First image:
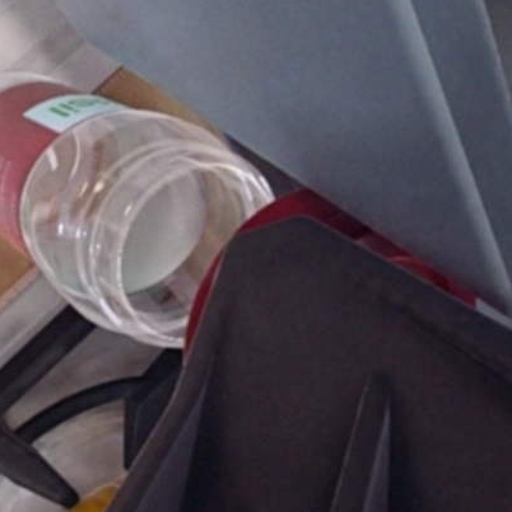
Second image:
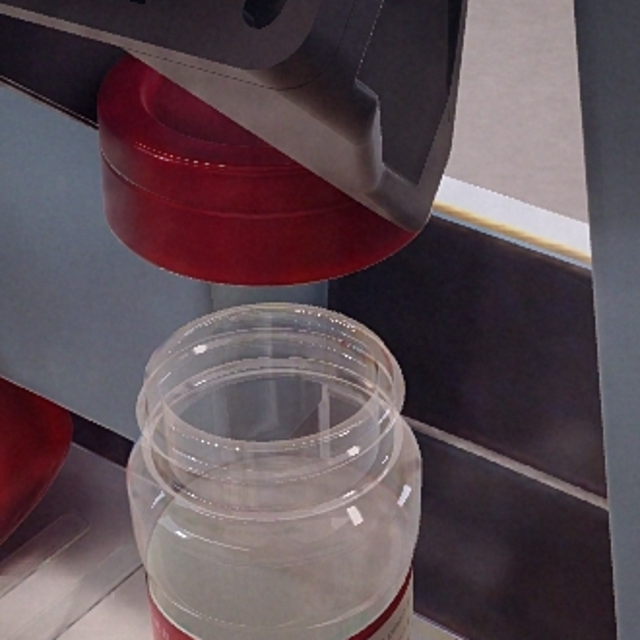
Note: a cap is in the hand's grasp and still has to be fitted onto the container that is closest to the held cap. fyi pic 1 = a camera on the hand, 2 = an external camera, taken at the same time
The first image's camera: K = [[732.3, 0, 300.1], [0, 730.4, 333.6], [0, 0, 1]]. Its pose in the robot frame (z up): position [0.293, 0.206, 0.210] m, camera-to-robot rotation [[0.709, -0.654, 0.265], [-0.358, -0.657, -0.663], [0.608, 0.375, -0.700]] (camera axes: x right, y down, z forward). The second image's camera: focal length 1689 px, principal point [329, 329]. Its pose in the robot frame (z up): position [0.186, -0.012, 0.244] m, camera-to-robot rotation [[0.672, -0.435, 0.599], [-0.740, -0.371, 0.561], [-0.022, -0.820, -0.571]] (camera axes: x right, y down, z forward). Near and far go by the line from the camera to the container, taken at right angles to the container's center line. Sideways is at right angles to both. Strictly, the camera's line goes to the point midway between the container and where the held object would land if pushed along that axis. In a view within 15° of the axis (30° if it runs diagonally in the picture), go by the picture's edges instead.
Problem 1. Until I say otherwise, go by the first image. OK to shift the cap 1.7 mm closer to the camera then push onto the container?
Yes. It's already straight, so go ahead.
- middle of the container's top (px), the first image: [202, 257]
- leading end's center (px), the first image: [305, 322]
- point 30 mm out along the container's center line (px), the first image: [300, 314]
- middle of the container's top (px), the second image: [268, 371]
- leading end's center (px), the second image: [269, 197]
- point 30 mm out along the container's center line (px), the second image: [259, 193]
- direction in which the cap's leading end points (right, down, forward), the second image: [0.01, 0.82, 0.57]
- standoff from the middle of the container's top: 30.1 mm
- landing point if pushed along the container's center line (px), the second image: [277, 375]
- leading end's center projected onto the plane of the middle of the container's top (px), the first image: [207, 263]
